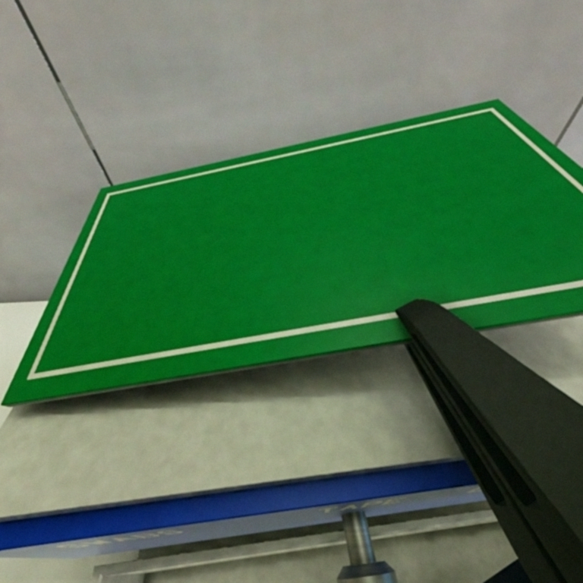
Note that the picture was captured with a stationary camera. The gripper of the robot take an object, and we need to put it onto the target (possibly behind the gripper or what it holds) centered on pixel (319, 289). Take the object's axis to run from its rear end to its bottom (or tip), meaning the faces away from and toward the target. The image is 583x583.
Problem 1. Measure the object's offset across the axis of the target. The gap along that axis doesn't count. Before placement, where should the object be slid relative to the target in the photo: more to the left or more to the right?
It should be slid more to the right.

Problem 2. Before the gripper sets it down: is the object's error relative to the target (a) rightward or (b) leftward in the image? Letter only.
b

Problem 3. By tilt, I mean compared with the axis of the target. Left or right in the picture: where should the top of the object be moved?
Right

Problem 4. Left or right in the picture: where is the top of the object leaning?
Left

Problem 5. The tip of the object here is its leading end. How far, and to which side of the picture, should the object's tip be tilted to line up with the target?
7° to the left

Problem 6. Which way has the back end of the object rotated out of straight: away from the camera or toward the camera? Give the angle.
Toward the camera, 12°

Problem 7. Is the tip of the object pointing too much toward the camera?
No

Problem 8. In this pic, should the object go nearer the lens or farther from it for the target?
Nearer
